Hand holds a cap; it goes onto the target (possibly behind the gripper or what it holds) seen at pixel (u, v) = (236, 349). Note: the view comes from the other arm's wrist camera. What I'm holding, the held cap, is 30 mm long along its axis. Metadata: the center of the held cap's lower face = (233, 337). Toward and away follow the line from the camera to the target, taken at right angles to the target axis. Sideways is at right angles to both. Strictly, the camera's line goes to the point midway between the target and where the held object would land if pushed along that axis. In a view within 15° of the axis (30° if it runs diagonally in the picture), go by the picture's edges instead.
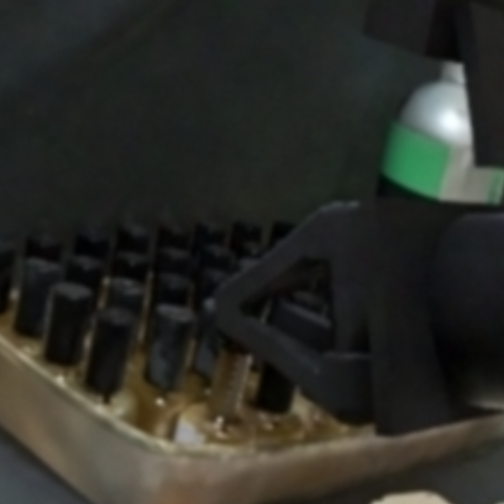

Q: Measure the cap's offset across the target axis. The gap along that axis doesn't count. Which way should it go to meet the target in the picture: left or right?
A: Right

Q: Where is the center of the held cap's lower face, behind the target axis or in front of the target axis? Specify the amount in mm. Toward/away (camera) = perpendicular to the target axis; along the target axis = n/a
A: Can't tell exactly from this view: probably between 5.0 mm in front and 5.0 mm behind. I'd look again from closer, or from another side.

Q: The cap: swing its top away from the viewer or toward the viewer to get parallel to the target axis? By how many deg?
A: Away, 5.1 deg

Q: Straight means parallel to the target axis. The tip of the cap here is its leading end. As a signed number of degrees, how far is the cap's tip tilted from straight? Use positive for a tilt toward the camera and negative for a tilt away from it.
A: -5.1°

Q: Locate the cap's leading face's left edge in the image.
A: (213, 329)

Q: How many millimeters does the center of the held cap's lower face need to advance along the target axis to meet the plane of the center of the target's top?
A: 3.5 mm

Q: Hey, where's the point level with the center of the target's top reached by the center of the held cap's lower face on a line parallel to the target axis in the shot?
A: (231, 346)

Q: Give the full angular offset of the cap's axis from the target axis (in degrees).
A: 8.3 deg
